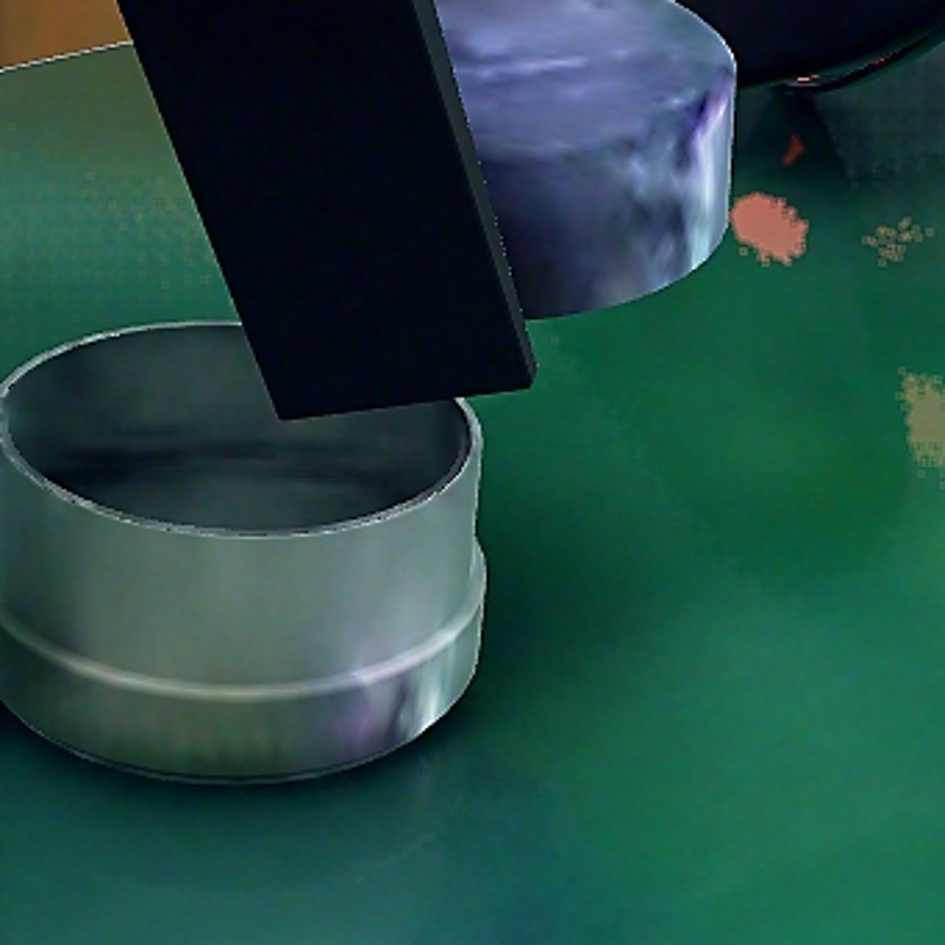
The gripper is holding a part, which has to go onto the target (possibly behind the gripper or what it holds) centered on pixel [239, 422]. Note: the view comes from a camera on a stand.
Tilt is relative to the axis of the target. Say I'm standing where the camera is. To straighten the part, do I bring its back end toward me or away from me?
Away
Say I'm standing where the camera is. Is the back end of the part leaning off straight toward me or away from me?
Toward
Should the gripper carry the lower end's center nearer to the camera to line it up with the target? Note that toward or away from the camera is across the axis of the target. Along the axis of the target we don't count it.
yes
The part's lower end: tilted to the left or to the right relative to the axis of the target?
right
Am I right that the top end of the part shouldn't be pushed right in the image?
No
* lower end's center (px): (478, 202)
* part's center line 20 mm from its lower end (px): (478, 51)
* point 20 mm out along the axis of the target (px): (245, 267)
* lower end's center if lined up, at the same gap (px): (246, 248)
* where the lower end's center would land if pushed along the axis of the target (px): (464, 365)
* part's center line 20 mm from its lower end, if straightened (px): (492, 47)
